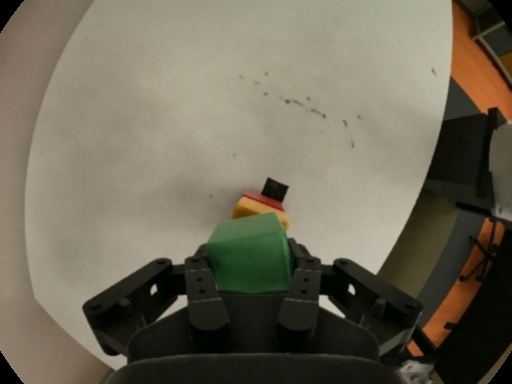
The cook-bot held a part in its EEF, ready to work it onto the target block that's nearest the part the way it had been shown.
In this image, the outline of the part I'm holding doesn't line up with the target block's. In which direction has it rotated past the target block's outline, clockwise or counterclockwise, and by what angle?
Counterclockwise, 32°.
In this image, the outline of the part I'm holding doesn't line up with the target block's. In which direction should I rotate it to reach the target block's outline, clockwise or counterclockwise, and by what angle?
Clockwise, 32°.
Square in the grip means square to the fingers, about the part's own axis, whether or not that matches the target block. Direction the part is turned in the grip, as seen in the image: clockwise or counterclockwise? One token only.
counterclockwise
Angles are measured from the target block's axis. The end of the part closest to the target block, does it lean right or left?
It leans left.
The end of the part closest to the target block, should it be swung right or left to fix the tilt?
It should be swung right.
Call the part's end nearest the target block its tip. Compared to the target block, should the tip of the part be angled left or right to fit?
Right.
